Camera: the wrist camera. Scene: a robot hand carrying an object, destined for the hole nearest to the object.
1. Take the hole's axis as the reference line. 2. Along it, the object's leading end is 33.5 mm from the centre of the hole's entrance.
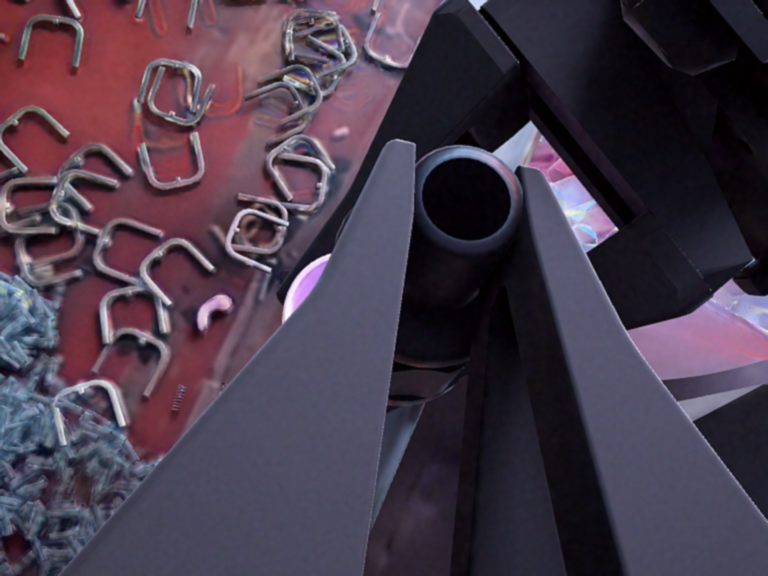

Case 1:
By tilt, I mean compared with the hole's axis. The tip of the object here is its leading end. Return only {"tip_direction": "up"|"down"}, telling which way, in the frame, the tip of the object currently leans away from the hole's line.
{"tip_direction": "down"}
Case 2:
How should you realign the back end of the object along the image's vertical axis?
Tilt it down
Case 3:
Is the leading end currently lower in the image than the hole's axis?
yes
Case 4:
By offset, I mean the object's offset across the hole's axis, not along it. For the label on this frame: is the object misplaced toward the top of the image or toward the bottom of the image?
Bottom
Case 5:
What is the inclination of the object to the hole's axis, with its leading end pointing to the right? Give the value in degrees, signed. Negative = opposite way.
-0.6
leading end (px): [397, 328]
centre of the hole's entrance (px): [356, 320]
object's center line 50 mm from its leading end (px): [461, 208]
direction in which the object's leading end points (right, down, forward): [-0.14, 0.33, 0.94]
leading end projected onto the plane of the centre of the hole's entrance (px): [375, 356]
